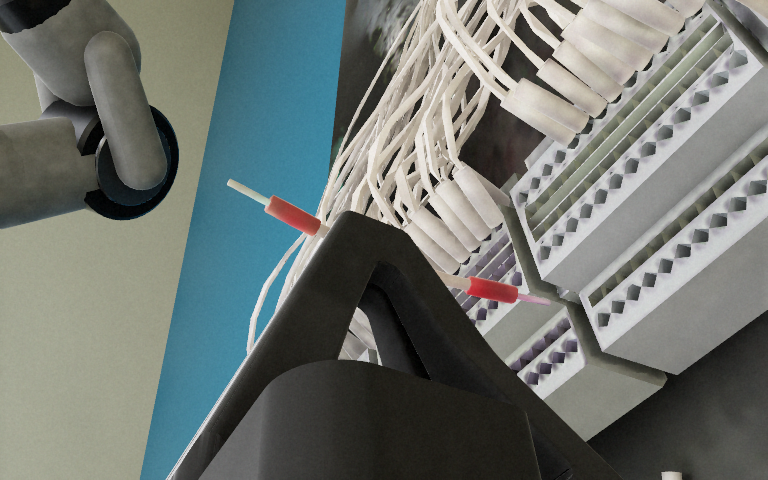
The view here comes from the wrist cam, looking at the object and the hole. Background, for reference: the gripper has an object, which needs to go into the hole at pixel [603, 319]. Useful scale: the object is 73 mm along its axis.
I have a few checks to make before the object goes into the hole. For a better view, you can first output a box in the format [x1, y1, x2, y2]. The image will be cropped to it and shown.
[380, 100, 730, 450]
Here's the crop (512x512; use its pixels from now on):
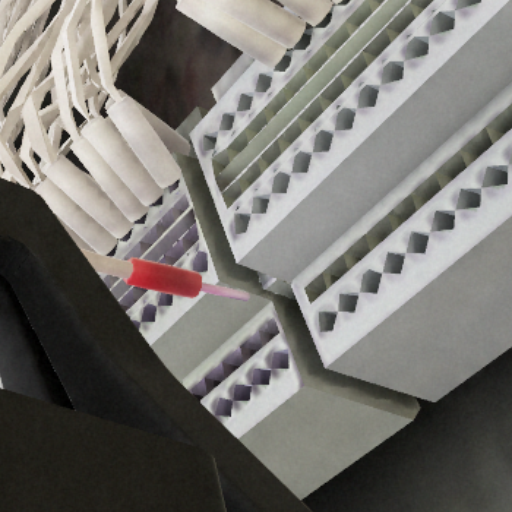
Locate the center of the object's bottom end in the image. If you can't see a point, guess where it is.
(247, 297)
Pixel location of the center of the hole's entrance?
(326, 321)
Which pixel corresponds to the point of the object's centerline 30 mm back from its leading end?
(74, 233)
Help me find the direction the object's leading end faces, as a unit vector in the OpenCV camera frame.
[0.88, 0.33, 0.35]
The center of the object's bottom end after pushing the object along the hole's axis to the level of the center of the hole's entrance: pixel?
(354, 334)
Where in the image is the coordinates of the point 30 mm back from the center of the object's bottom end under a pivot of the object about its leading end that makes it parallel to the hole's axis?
(81, 240)
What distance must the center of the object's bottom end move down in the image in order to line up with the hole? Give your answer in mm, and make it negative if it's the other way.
-0.5
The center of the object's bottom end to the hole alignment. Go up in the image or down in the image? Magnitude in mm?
Up, 0.5 mm
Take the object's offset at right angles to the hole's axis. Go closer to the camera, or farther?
Farther.
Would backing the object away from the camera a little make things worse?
No
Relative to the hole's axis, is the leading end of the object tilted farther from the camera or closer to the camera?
Closer
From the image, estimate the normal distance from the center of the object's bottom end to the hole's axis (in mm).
6.6 mm
